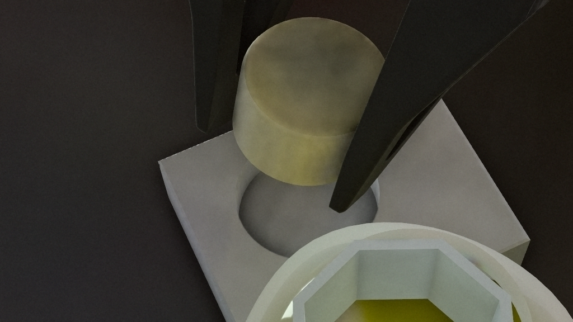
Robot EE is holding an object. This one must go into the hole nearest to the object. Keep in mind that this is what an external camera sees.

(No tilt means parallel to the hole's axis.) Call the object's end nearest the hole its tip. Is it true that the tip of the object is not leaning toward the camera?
No

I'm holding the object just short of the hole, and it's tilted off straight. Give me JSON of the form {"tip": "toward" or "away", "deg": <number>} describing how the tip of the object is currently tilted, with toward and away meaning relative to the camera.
{"tip": "toward", "deg": 3}

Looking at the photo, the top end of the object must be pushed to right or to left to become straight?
left

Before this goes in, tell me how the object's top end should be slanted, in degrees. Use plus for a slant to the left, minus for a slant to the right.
+10°
